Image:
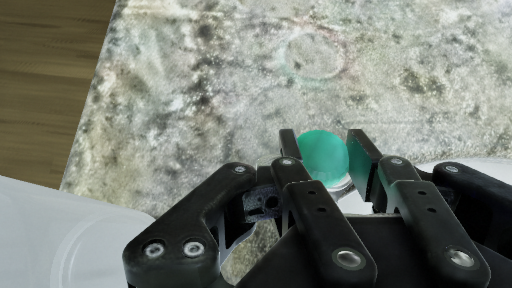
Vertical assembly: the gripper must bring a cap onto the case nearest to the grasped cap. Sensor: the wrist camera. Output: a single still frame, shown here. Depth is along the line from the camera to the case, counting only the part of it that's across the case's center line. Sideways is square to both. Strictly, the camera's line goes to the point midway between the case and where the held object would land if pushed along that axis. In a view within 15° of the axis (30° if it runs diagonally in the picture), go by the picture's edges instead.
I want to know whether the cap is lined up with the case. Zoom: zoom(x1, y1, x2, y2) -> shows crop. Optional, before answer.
zoom(260, 70, 410, 220)
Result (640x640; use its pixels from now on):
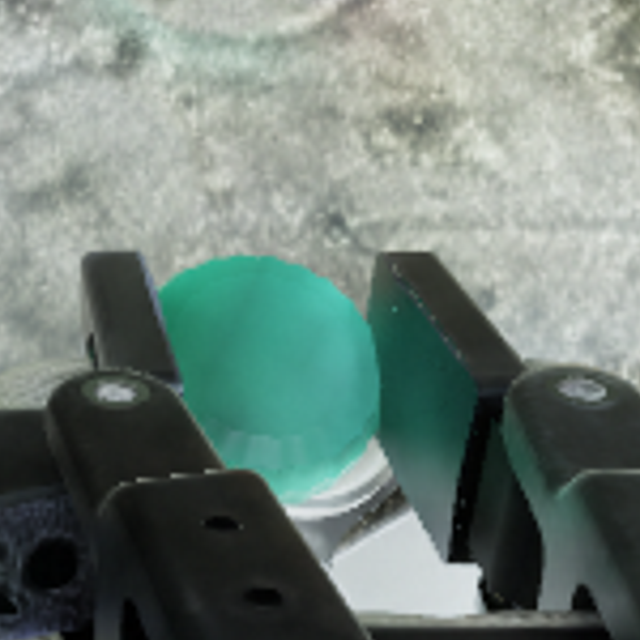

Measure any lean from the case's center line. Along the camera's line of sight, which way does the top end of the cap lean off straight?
Away from the camera
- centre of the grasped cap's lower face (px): [245, 390]
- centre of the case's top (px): [309, 405]
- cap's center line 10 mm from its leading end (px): [262, 354]
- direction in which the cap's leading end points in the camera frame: [-0.04, 0.48, 0.88]
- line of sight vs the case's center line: 16.0°
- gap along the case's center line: 7 mm
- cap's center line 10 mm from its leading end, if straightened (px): [254, 369]
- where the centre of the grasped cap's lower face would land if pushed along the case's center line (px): [240, 403]
